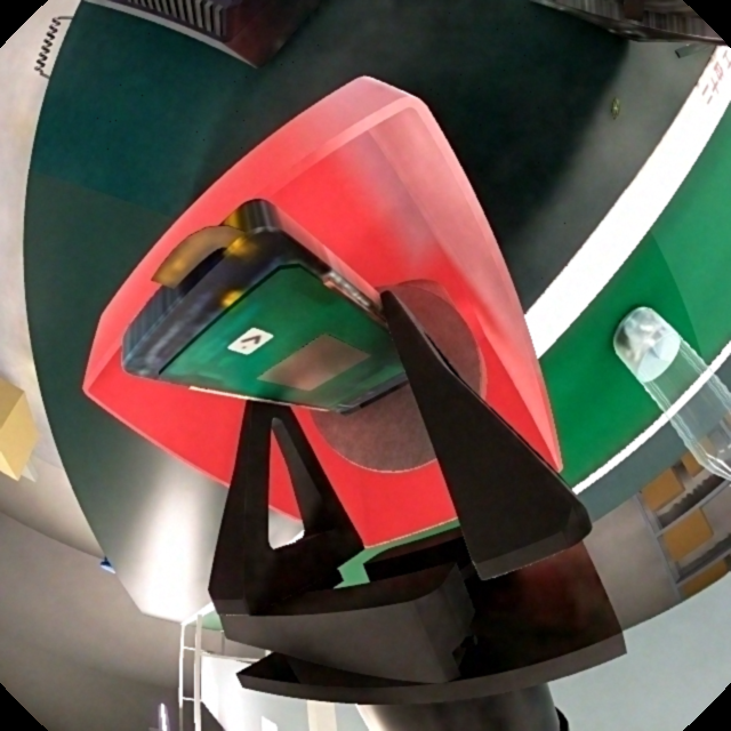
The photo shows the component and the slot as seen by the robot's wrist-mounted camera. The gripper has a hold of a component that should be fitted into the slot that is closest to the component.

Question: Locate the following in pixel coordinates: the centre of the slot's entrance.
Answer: (384, 376)
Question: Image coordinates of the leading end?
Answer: (386, 378)
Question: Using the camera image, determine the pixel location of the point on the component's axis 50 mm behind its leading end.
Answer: (327, 354)
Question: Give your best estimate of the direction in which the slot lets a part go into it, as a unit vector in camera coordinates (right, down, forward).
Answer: [0.41, 0.11, 0.91]
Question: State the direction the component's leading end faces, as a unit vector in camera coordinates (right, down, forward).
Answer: [0.45, 0.19, 0.87]
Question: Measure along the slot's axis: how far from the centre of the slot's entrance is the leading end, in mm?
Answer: 6.0 mm
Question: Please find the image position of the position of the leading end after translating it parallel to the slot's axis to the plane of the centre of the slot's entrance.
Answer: (390, 379)
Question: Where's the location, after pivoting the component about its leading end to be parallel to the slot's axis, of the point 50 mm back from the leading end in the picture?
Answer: (333, 367)
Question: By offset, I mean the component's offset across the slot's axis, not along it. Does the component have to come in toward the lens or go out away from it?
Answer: out
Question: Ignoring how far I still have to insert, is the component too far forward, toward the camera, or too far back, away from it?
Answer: It's too far forward.
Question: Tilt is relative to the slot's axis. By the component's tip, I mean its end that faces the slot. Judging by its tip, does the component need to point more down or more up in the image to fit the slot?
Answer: up
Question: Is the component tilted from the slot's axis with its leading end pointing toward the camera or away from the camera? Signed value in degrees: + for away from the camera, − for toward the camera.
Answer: -4
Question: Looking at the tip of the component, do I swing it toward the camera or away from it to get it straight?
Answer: Away
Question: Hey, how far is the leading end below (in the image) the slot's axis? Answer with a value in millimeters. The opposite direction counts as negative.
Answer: 0.7
